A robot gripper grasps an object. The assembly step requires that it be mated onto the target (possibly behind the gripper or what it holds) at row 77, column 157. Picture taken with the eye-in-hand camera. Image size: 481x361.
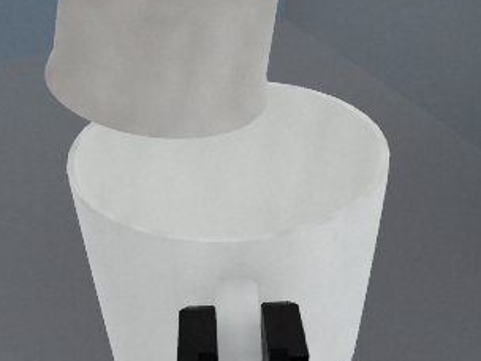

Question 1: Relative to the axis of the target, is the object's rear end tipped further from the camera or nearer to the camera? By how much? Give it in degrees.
3° nearer
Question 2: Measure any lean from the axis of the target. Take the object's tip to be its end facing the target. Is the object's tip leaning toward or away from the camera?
It's leaning away from the camera.
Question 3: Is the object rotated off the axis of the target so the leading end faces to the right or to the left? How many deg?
11° left
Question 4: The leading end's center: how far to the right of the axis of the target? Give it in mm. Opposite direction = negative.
22.4
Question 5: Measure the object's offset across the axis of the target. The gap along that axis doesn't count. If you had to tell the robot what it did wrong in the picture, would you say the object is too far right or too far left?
I'd say it's too far right.
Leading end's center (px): (227, 146)
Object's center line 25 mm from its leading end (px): (230, 220)
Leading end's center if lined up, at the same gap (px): (150, 129)
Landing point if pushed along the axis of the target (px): (237, 95)
